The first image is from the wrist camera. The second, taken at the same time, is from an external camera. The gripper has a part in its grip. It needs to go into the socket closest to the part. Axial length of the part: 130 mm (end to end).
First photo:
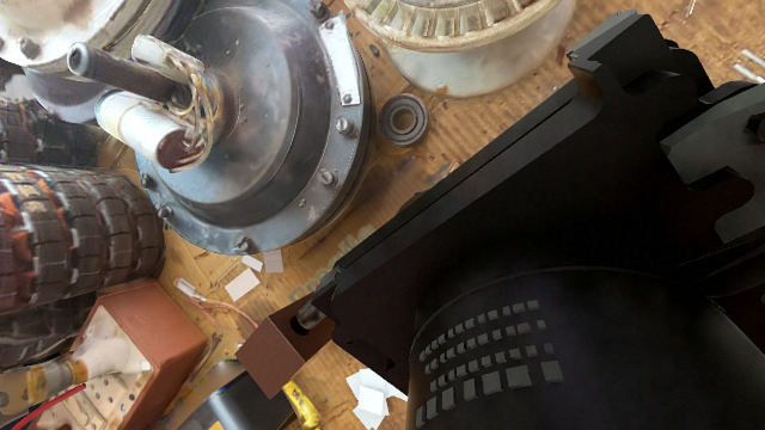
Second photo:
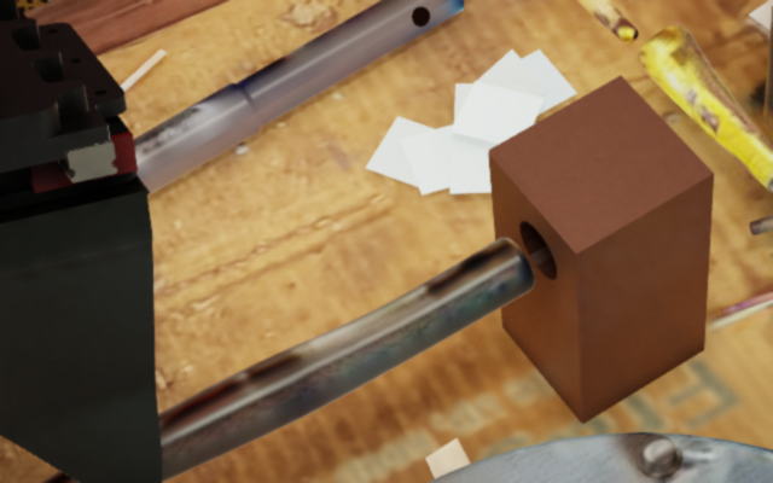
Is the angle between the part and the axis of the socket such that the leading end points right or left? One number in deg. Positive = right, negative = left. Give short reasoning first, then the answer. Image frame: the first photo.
Leading end at (303, 321)
10 mm back along its center line: (314, 311)
If it were straight, that would be at (313, 311)
The difference has a component of 1.0 px right
At about 1.6 px/mm, that's 1.0 / 1.6 = 0.6 mm
Its tail end leans asin(0.6 / 10) = 3° that way, so its leading end points left
Answer: -3

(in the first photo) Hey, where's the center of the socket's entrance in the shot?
(300, 325)

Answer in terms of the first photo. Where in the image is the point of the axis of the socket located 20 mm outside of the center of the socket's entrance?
(318, 305)

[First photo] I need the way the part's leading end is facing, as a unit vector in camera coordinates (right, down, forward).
[-0.69, 0.67, 0.26]

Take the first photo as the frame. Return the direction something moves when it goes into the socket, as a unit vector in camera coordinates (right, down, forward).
[-0.64, 0.72, 0.26]

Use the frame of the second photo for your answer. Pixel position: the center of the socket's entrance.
(538, 250)

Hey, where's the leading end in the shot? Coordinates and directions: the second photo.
(525, 259)

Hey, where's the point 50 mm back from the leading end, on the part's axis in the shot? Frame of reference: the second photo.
(334, 358)

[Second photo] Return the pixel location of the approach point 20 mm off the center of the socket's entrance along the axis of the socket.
(465, 293)

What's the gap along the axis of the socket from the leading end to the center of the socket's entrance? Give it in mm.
3.7 mm

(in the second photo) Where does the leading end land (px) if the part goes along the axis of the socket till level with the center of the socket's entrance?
(538, 252)

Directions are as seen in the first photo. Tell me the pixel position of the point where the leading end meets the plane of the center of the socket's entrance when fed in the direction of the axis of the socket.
(300, 325)
